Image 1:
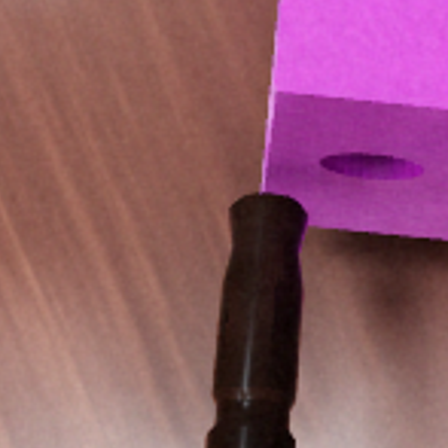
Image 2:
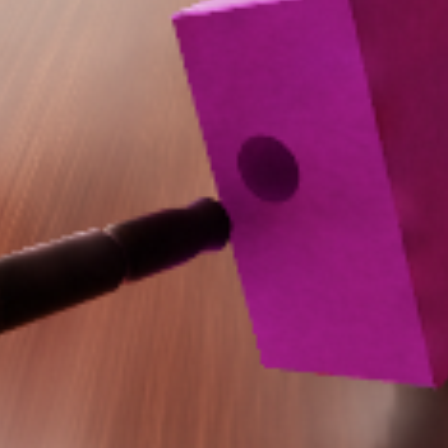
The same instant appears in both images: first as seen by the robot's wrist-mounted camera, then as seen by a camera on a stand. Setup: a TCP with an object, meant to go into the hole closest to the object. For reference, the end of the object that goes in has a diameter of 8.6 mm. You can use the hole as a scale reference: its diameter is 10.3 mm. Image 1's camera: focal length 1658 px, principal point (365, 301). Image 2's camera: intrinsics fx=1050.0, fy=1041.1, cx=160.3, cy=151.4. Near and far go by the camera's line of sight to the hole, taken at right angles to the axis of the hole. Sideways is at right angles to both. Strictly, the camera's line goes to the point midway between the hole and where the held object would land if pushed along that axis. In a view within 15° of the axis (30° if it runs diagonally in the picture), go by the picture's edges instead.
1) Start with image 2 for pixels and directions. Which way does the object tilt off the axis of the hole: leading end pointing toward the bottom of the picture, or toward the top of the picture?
Down
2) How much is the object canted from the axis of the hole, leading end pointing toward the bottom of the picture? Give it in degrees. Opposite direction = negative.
9
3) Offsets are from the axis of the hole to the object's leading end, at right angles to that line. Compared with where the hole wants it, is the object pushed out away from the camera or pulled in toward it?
Pushed out
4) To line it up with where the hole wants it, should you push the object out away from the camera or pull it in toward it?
Pull in
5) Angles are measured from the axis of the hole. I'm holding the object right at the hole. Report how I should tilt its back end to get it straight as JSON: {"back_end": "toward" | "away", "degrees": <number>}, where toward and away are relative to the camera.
{"back_end": "away", "degrees": 5}
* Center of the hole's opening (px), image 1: (371, 166)
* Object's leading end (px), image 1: (268, 206)
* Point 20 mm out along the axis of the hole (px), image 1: (354, 372)
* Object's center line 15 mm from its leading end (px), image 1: (257, 348)
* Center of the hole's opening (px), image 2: (267, 169)
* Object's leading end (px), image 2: (212, 223)
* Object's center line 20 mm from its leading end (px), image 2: (120, 254)
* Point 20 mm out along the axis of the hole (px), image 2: (182, 224)
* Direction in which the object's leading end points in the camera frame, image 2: [0.64, -0.16, 0.75]
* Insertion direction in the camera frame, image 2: [0.61, -0.34, 0.71]
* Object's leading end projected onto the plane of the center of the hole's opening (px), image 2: (226, 214)
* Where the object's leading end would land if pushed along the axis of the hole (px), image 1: (272, 172)
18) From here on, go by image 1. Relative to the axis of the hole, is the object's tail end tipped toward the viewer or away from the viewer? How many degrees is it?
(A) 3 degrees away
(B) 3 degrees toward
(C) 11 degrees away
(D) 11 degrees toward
D
